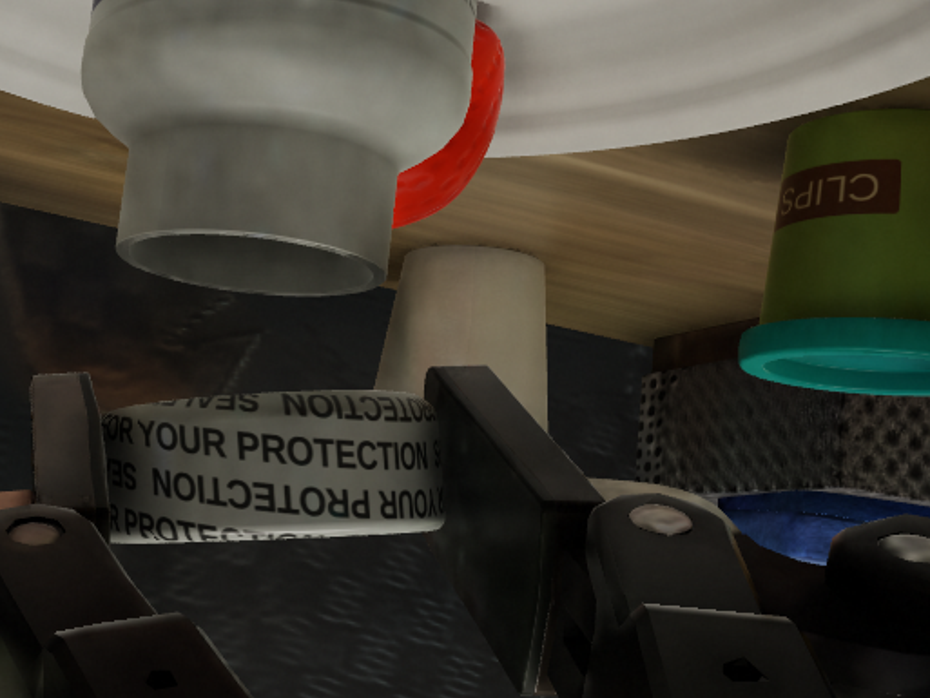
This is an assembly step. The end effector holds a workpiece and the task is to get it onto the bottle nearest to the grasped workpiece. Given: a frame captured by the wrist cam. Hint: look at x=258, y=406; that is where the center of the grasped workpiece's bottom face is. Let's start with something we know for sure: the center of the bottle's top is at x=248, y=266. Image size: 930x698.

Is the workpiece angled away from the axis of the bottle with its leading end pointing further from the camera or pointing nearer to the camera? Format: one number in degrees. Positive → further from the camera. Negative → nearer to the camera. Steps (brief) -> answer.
If it were straight, the workpiece would be seen about 83° from end-on
It's seen about 86° from end-on
Its tail end leans 86 - 83 = 3° further from the camera, so its leading end points nearer to the camera
Answer: -3

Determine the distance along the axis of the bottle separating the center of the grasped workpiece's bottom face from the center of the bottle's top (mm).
16.5 mm

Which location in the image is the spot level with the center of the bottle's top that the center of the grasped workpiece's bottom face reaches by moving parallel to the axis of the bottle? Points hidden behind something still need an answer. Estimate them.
x=275, y=270
